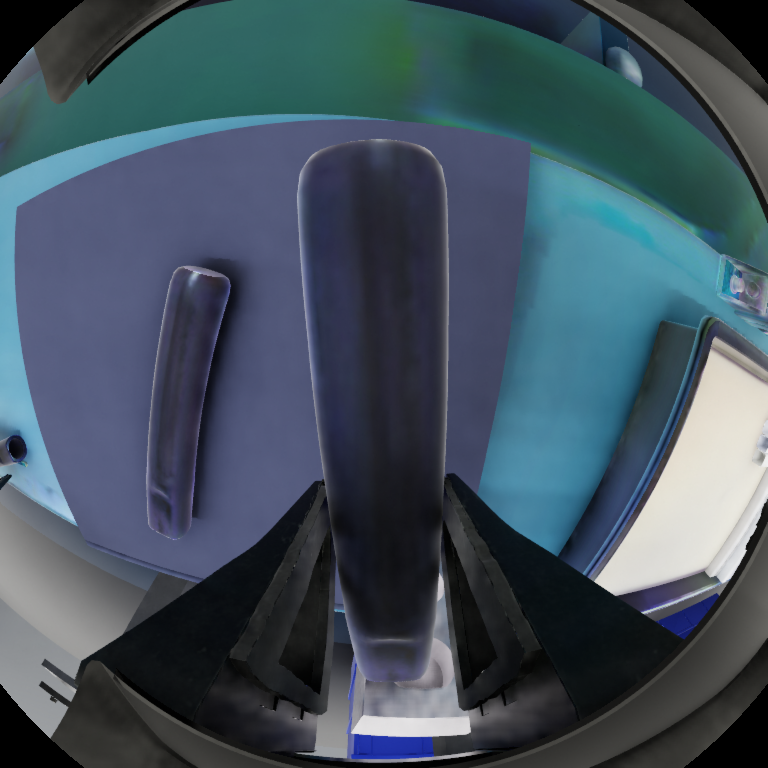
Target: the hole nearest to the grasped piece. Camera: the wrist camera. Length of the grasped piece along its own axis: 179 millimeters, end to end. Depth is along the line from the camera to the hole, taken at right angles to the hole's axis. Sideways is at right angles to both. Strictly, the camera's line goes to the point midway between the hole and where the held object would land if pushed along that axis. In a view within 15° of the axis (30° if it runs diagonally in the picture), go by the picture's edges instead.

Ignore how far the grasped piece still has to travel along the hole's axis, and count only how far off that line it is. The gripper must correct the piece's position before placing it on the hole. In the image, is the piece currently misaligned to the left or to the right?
To the left
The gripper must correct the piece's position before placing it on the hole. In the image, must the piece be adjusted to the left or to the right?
To the right
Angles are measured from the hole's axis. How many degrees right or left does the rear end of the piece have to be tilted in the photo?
11.6° right.
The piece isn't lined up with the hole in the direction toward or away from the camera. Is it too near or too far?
Too near
